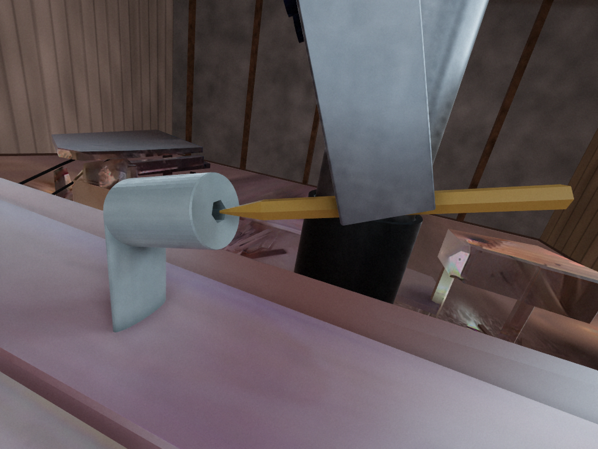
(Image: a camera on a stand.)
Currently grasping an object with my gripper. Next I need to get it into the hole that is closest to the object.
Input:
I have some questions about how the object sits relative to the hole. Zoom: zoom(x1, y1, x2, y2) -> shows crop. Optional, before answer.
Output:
zoom(200, 150, 320, 270)
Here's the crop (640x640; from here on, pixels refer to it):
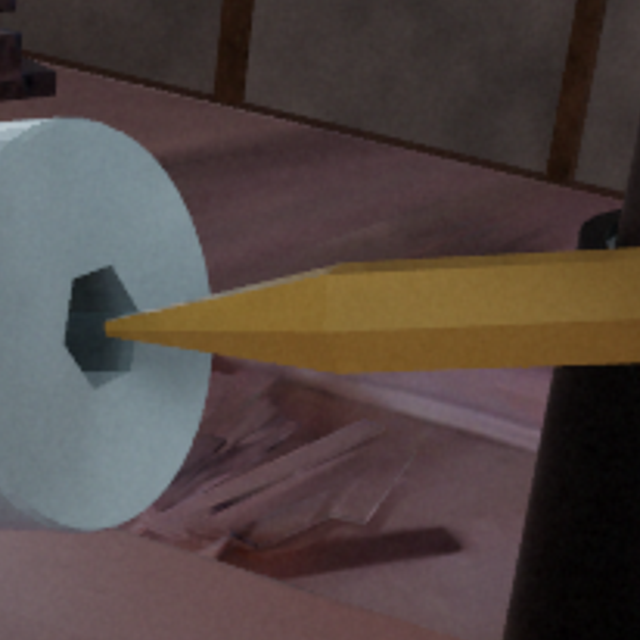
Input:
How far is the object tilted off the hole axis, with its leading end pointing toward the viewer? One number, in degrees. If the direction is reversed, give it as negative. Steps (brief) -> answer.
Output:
If it were straight, the object would be seen about 54° from end-on
It's seen about 63° from end-on
Its back end leans 63 - 54 = 9° away from the viewer, so its leading end points toward the viewer
Answer: +9
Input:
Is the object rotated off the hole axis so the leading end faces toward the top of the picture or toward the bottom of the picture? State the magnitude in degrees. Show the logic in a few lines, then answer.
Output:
Leading end at (108, 328)
30 mm back along its center line: (627, 305)
If it were straight, that would be at (610, 321)
The difference has a component of 16.5 px toward the top of the picture
At about 19.36 px/mm, that's 16.5 / 19.36 = 0.9 mm
Its back end leans asin(0.9 / 30) = 2° that way, so its leading end points toward the bottom of the picture
Answer: Down, 2°
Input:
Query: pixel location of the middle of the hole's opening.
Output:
(102, 326)
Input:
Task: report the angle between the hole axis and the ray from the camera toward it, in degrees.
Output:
54°
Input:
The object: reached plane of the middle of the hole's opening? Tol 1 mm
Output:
Yes
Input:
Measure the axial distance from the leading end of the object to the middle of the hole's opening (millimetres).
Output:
0.4 mm
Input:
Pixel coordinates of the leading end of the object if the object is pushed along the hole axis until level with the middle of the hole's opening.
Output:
(102, 328)
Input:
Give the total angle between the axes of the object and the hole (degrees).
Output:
9°
